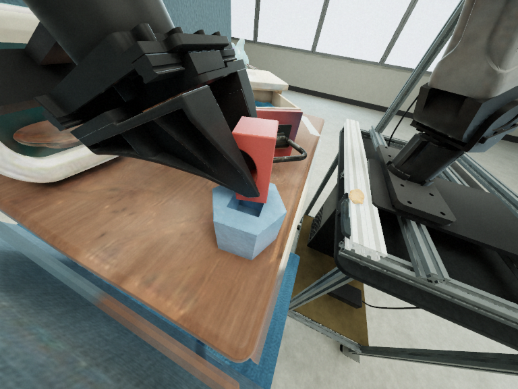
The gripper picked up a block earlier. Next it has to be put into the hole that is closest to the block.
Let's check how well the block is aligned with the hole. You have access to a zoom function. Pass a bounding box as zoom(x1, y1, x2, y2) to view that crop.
zoom(180, 80, 340, 240)
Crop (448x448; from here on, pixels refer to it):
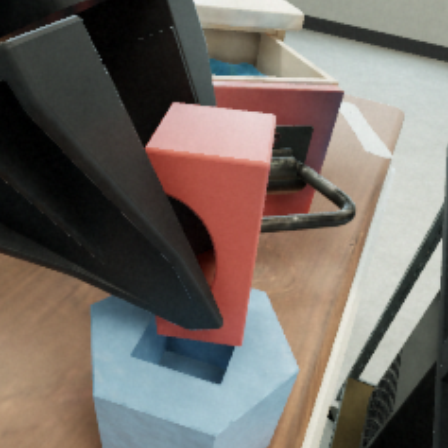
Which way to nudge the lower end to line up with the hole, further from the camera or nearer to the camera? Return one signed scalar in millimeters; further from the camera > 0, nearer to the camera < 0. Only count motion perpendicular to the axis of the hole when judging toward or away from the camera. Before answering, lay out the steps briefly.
Lower end at x=206, y=310, hole at x=191, y=335
Gap along the axis ≈ 4.9 mm
Pushed straight in, it lands at x=204, y=320
Its miss has a component of 16.6 px further from the camera
Scale that way ≈ 2.14 px/mm
Offset = 16.6 / 2.14 = 7.8 mm
Answer: -7.8
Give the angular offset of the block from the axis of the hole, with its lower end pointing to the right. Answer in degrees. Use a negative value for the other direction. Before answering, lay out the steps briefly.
Lower end at x=206, y=310
50 mm back along its center line: x=213, y=170
If it were straight, that would be at x=223, y=171
The difference has a component of 10.1 px to the left
At about 3.94 px/mm, that's 10.1 / 3.94 = 2.6 mm
Its top leans asin(2.6 / 50) = 3° that way, so its lower end points to the right
Answer: 3
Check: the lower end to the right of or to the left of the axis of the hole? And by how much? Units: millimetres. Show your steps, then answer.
Lower end at x=206, y=310, hole at x=191, y=335
Gap along the axis ≈ 4.9 mm
Pushed straight in, it lands at x=204, y=320
Its miss has a component of 11.4 px to the right
Scale that way ≈ 2.93 px/mm
Offset = 11.4 / 2.93 = 3.9 mm
Answer: 3.9 mm right
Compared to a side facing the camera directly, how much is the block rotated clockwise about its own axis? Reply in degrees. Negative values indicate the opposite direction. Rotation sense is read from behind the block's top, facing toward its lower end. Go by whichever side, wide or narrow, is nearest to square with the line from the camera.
7
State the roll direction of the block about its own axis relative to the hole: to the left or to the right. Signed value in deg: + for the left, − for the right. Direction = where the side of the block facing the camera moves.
-9
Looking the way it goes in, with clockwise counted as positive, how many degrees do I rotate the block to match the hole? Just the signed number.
+9
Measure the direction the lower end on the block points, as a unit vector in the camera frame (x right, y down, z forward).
[-0.06, 0.69, 0.72]
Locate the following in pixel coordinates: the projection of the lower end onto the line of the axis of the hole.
x=192, y=325
